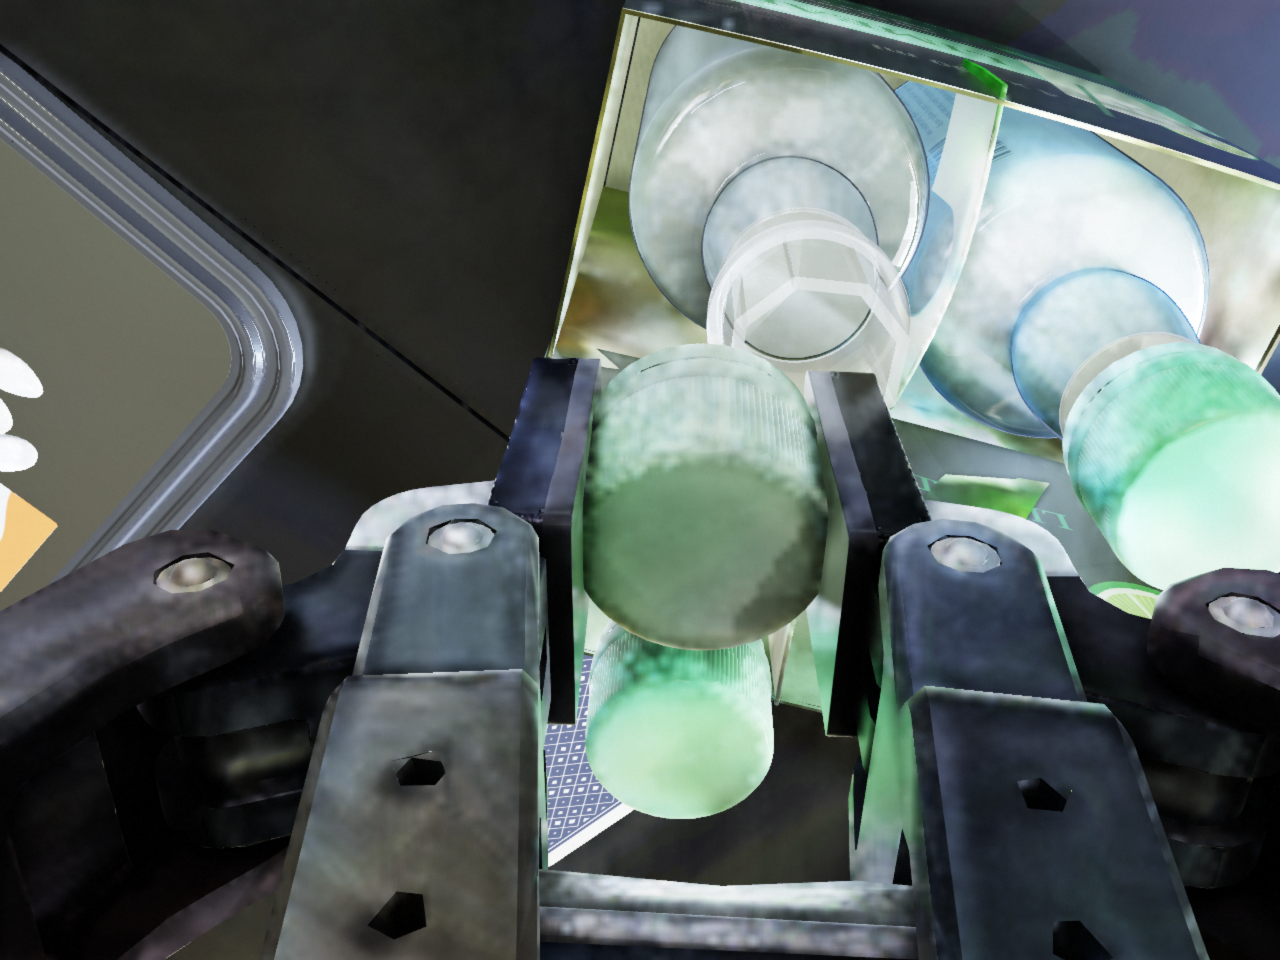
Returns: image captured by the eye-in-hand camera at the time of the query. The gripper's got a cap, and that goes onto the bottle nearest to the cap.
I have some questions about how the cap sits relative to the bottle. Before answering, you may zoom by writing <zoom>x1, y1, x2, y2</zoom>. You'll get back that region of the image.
<zoom>380, 110, 980, 710</zoom>
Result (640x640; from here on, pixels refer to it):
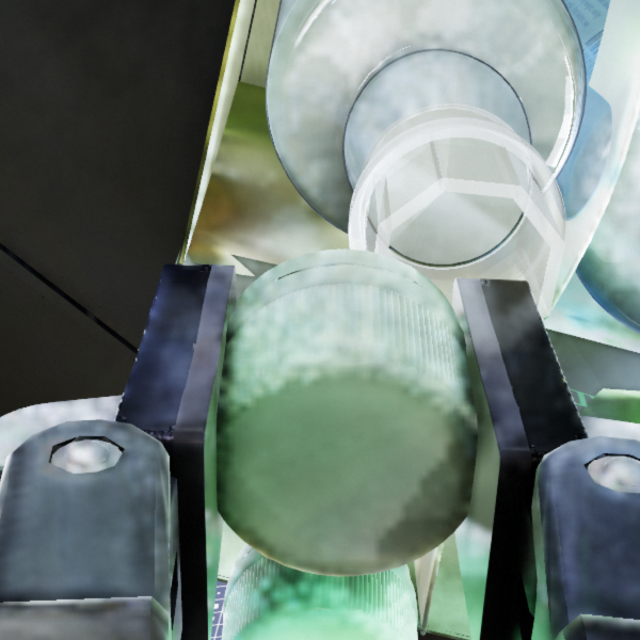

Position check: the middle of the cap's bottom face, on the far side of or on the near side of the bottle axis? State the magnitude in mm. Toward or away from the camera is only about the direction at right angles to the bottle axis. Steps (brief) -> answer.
Leading end at (341, 357), bottle at (465, 270)
Gap along the axis ≈ 6.9 mm
Pushed straight on, it lands at (341, 328)
Its miss has a component of 41.9 px to the far side
Scale that way ≈ 8.64 px/mm
Offset = 41.9 / 8.64 = 4.8 mm
Answer: Far side, 4.8 mm

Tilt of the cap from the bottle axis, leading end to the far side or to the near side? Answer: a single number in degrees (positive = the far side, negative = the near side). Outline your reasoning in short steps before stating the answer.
If it were straight, the cap would be seen about 27° from end-on
It's seen about 32° from end-on
Its back end leans 32 - 27 = 5° to the far side, so its leading end points to the near side
Answer: -5
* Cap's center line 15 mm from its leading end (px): (343, 443)
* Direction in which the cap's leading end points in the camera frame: [0.03, -0.56, 0.83]
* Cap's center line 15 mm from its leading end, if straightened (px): (342, 431)
